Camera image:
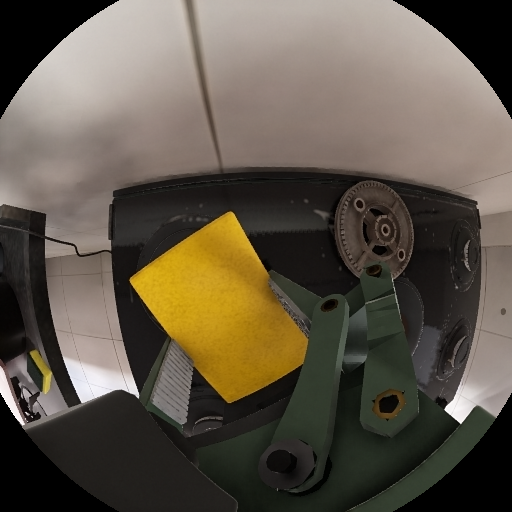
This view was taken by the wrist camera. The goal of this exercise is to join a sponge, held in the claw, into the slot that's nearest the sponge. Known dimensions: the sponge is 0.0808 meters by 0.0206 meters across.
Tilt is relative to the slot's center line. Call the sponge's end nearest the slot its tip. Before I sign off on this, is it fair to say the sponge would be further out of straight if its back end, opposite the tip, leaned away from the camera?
No
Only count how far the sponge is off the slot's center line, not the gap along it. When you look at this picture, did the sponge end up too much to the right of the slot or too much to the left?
left
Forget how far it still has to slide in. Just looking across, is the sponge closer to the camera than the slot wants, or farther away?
farther away
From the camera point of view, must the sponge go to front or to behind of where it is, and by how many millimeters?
To front, 7 mm
